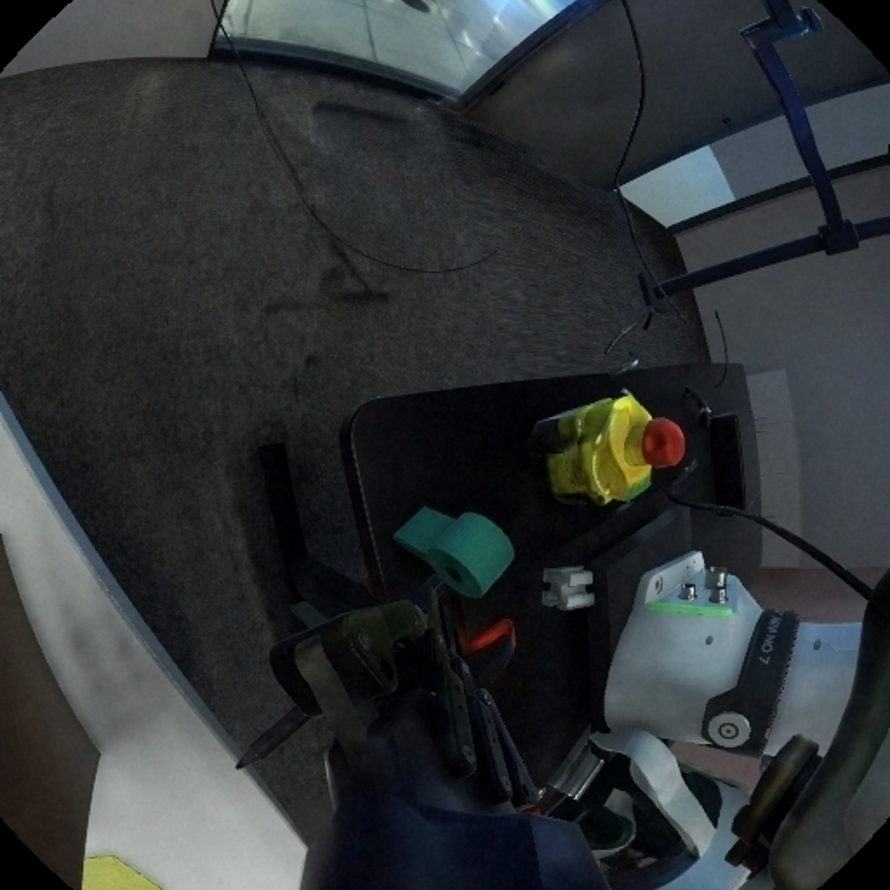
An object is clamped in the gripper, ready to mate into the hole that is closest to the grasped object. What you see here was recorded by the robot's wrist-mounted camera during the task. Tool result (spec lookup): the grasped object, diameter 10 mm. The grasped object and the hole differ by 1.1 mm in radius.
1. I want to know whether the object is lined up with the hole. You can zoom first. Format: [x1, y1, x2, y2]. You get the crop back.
[340, 460, 520, 640]
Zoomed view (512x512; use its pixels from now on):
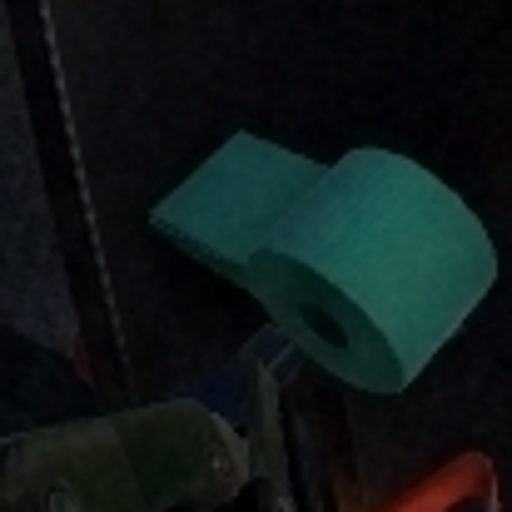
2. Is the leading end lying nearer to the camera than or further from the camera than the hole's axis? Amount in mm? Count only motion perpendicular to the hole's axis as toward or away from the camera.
Hard to tell from this view: probably between 5 mm nearer and 7 mm further. I'd look again from closer, or from another side.
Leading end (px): (285, 343)
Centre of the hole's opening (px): (322, 324)
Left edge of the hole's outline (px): (298, 302)
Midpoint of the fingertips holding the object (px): (229, 412)
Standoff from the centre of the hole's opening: 8 mm
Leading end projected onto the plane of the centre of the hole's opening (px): (313, 314)
